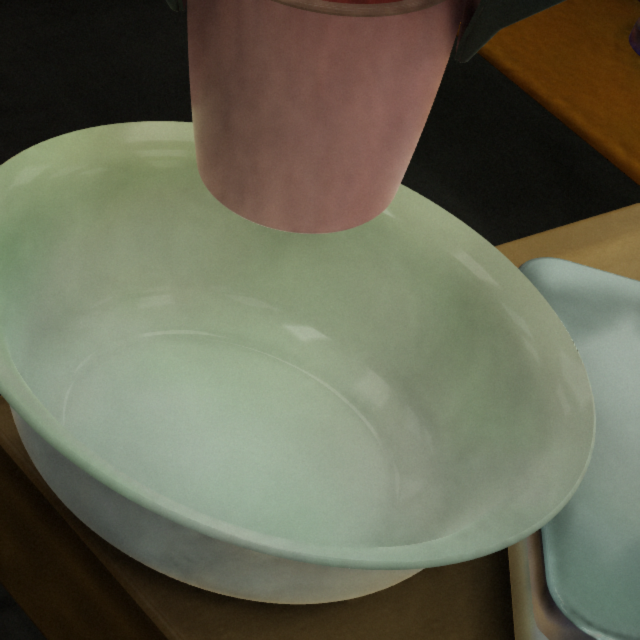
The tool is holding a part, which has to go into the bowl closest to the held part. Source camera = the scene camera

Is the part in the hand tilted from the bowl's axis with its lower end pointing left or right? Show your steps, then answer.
Lower end at [297, 173]
30 mm back along its center line: [313, 67]
If it were straight, that would be at [337, 66]
The difference has a component of 21.9 px left
At about 4.44 px/mm, that's 21.9 / 4.44 = 4.9 mm
Its tail end leans asin(4.9 / 30) = 9° that way, so its lower end points right
Answer: Right

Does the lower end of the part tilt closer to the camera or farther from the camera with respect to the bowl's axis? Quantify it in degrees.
6 degrees farther

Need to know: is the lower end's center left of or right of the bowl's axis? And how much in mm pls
9.5 mm left

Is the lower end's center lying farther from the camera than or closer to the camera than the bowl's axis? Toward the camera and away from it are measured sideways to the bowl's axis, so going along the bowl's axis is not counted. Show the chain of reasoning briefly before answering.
Lower end at [297, 173], bowl at [284, 316]
Gap along the axis ≈ 27.7 mm
Pushed straight in, it lands at [262, 264]
Its miss has a component of 41.1 px farther from the camera
Scale that way ≈ 2.39 px/mm
Offset = 41.1 / 2.39 = 17.2 mm
Answer: Farther
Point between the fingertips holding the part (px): [318, 9]
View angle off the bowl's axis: 55 degrees
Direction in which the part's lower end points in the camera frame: [-0.13, 0.74, 0.66]
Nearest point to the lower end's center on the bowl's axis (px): [321, 224]
